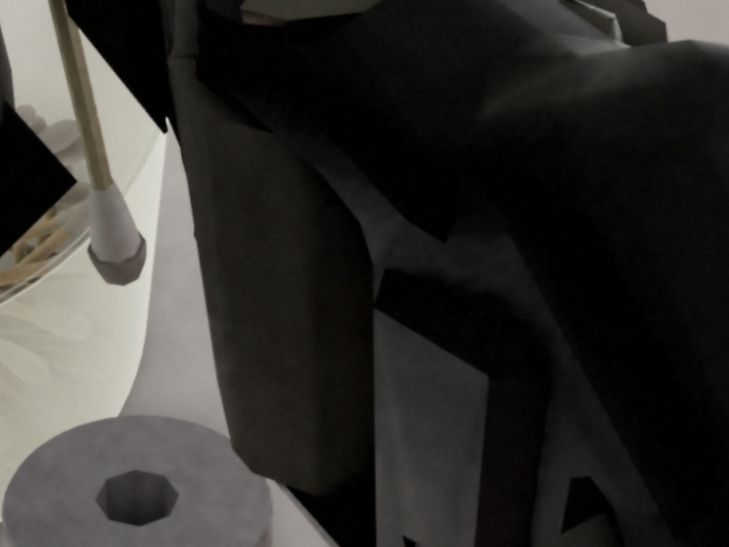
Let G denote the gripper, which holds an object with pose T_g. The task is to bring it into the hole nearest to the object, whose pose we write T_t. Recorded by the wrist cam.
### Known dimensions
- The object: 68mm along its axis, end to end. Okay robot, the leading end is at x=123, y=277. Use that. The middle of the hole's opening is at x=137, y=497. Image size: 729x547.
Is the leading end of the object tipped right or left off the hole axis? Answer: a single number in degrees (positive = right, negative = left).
8
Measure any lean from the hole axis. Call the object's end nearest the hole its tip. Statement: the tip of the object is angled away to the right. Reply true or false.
true
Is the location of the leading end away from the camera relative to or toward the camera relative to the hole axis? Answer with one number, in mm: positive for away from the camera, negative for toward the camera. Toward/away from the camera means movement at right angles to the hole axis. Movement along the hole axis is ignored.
4
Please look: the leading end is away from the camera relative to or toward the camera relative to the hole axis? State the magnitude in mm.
Away, 4 mm
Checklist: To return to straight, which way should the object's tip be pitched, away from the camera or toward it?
The tip should be pitched 15° toward the camera.
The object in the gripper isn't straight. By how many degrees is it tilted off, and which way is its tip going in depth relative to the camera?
15°, tip away from the camera
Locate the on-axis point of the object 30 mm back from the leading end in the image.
x=69, y=36
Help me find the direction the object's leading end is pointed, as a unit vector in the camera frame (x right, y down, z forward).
[0.14, 0.76, 0.64]
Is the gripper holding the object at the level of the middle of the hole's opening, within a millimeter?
No
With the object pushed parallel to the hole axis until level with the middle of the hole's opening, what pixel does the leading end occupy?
x=129, y=471
